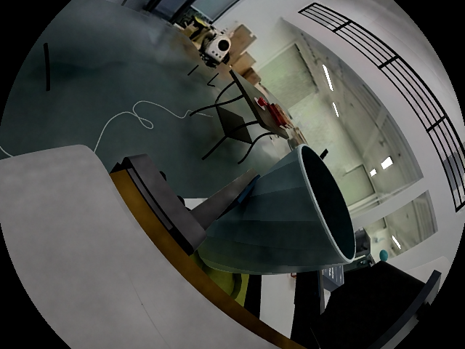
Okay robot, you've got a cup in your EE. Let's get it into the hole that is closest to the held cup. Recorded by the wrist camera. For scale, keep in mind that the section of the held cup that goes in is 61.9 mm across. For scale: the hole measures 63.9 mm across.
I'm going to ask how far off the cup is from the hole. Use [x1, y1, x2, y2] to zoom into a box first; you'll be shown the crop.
[70, 89, 330, 349]
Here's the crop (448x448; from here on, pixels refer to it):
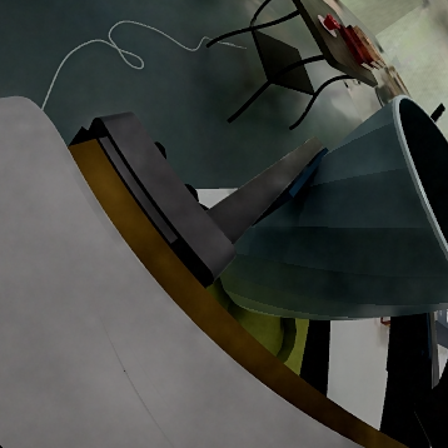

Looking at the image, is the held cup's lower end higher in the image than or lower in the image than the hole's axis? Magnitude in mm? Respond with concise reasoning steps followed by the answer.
Leading end at [258, 268], hole at [263, 328]
Gap along the axis ≈ 13.9 mm
Pushed straight in, it lands at [244, 271]
Its miss has a component of 58.8 px up in the image
Scale that way ≈ 1.43 px/mm
Offset = 58.8 / 1.43 = 41.1 mm
=> higher, 41.1 mm

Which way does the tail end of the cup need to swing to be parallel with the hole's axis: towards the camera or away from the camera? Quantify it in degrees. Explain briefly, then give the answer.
If it were straight, the cup would be seen about 42° from end-on
It's seen about 37° from end-on
Its tail end leans 42 - 37 = 5° towards the camera, so its leading end points away from the camera
=> away, 5 deg
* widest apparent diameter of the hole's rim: 89 px
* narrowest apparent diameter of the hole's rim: 72 px
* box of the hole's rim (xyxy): [224, 284, 295, 372]
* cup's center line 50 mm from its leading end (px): [314, 250]
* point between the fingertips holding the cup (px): [363, 227]
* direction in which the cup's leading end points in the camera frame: [-0.63, 0.48, 0.61]
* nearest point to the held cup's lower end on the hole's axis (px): [278, 328]
